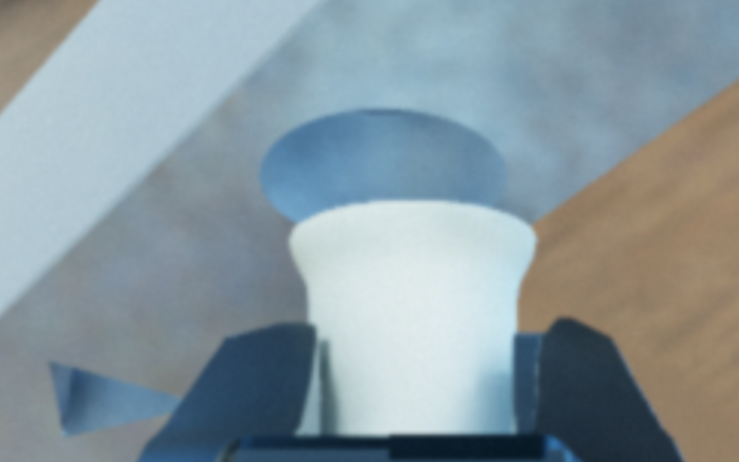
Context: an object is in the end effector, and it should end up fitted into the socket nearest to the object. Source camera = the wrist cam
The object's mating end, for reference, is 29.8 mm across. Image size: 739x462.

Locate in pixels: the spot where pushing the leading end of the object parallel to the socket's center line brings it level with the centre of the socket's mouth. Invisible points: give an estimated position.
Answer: (412, 171)
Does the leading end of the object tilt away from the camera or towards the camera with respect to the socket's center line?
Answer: towards
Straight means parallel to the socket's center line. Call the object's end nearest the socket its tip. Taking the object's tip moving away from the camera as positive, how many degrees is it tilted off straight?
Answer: -13°
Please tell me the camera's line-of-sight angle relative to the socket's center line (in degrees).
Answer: 58
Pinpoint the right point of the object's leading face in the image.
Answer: (535, 239)
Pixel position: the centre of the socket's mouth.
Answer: (383, 179)
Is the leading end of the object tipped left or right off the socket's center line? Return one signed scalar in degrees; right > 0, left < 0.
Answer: 0
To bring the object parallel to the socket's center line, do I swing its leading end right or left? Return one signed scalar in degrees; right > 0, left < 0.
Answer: 0
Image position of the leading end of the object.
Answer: (412, 238)
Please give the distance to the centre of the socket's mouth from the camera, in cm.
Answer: 22.6 cm
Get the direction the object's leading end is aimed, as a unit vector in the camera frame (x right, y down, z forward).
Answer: [0.00, -0.92, 0.39]
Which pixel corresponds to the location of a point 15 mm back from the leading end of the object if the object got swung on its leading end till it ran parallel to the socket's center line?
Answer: (413, 349)
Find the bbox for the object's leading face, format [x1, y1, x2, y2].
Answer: [290, 199, 535, 273]
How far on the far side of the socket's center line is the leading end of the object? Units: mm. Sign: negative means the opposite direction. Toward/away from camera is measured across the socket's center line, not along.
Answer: -2.0
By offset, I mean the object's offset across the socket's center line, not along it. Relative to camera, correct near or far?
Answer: Far
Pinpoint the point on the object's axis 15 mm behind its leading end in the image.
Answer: (412, 360)
